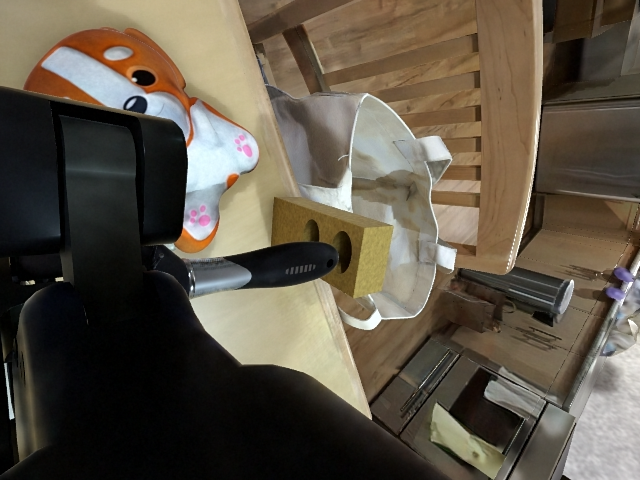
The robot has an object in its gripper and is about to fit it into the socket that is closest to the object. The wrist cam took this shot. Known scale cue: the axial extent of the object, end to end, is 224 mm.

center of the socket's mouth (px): [340, 252]
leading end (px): [337, 257]
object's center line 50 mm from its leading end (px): [281, 266]
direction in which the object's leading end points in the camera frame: [0.75, -0.08, 0.65]
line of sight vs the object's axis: 46°
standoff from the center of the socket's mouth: 6.1 mm
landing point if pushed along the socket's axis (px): [343, 256]
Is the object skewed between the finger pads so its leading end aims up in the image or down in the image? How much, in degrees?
up, 2°
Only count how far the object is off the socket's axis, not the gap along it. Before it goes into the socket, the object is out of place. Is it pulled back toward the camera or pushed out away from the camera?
Pulled back
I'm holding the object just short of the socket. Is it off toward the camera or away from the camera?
It's off toward the camera.
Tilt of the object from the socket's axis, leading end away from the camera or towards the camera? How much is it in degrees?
away, 2°
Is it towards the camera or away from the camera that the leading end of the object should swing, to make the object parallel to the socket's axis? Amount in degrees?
towards, 2°
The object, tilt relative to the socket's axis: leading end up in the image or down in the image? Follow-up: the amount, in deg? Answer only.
0°
